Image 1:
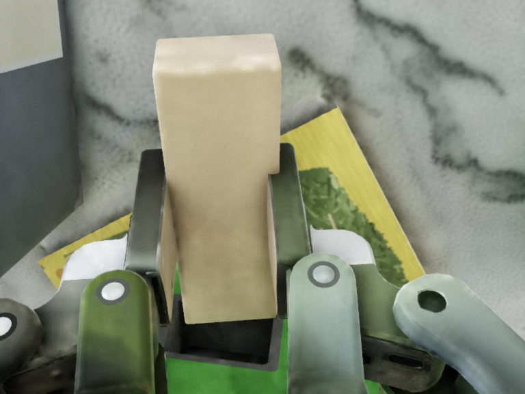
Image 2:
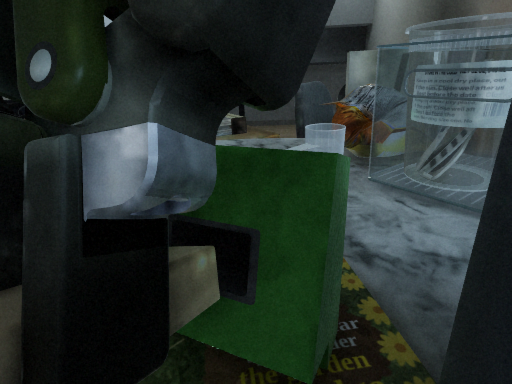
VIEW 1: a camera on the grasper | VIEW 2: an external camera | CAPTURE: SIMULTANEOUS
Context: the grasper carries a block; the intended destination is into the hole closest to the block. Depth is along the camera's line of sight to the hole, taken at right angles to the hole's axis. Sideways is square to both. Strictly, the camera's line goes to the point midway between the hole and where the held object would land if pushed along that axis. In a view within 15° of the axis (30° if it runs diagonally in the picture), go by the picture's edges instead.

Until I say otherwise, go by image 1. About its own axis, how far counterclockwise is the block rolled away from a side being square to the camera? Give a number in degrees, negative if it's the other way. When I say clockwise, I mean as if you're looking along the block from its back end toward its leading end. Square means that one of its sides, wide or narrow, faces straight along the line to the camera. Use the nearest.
-2.5
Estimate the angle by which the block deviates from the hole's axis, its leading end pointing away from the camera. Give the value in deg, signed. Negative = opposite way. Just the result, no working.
1.1
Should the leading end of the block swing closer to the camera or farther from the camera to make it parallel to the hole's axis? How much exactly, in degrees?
1.1° closer
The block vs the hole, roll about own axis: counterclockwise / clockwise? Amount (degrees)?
11.6° counterclockwise
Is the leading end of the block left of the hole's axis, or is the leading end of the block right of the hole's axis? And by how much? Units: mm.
2.7 mm right
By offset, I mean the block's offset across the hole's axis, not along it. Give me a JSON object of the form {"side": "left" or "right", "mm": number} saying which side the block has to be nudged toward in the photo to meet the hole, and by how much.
{"side": "left", "mm": 2.7}
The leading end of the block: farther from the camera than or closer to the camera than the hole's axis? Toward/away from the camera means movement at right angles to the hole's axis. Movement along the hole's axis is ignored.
farther
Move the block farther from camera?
No
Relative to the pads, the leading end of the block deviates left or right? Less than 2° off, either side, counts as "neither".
neither
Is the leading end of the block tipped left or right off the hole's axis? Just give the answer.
right
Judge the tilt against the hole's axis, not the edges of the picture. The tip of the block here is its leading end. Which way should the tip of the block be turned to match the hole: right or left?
Left
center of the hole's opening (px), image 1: (220, 330)
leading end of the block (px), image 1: (230, 301)
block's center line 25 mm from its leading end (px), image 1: (224, 235)
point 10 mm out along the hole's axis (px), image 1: (220, 306)
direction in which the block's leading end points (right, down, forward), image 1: [0.03, 0.78, 0.63]
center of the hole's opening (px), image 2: (207, 256)
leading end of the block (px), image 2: (180, 271)
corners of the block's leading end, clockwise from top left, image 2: (144, 246), (216, 245), (221, 299), (149, 295)
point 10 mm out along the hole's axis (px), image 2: (187, 264)
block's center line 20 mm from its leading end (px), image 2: (129, 295)
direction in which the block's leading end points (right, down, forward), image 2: [0.36, -0.03, 0.93]
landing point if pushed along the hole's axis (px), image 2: (200, 262)
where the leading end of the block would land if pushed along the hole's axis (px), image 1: (230, 324)
